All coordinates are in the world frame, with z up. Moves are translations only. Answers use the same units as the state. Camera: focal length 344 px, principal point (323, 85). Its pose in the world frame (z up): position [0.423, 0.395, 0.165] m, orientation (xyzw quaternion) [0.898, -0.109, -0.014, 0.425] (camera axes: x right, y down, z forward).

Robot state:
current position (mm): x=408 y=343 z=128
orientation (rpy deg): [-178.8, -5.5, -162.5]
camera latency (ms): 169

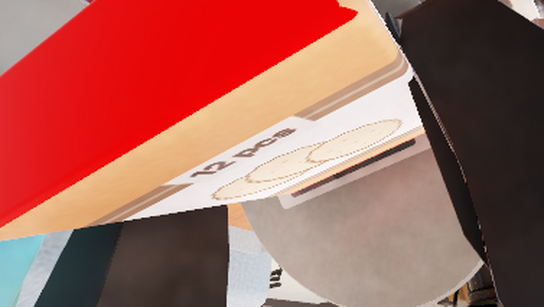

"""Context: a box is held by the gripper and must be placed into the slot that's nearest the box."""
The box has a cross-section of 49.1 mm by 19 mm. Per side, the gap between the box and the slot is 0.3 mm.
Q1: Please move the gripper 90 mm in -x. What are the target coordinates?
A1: x=318 y=343 z=128
